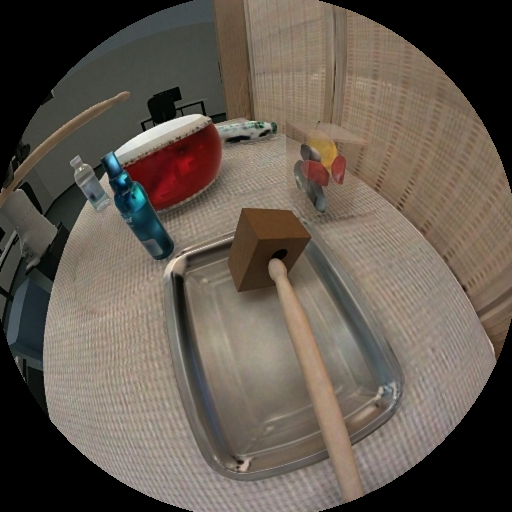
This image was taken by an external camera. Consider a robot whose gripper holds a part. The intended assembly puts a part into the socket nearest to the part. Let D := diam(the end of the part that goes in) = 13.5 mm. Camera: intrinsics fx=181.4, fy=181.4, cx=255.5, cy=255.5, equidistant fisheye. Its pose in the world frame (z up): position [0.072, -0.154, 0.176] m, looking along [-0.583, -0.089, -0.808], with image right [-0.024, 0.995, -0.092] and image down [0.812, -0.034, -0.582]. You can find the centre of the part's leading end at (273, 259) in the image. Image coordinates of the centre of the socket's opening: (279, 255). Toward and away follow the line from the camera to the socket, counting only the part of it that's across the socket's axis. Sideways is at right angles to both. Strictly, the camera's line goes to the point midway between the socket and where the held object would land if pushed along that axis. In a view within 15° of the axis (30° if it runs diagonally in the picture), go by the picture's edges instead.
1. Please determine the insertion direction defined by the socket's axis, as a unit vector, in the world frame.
[-0.93, -0.38, 0.00]
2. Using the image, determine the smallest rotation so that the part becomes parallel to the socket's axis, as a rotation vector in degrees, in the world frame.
[1, -1, 6]
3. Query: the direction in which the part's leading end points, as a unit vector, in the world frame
[-0.96, -0.28, 0.03]
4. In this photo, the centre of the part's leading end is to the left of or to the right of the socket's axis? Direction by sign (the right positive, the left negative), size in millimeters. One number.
-6.1
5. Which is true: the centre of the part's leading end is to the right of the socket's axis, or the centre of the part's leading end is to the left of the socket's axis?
Left
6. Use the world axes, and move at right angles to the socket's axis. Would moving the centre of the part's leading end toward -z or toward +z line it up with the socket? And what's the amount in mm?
0.5 mm +z
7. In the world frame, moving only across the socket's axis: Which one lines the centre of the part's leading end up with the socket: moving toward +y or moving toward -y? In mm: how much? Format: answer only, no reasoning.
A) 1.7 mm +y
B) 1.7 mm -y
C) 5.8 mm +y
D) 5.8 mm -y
C
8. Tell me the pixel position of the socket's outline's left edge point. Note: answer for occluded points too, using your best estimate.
(271, 259)
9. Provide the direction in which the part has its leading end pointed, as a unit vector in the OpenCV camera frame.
[-0.26, -0.79, 0.56]
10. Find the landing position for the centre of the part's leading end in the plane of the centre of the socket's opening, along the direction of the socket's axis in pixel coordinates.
(272, 258)
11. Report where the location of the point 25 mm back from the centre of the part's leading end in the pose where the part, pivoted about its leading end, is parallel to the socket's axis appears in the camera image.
(287, 285)
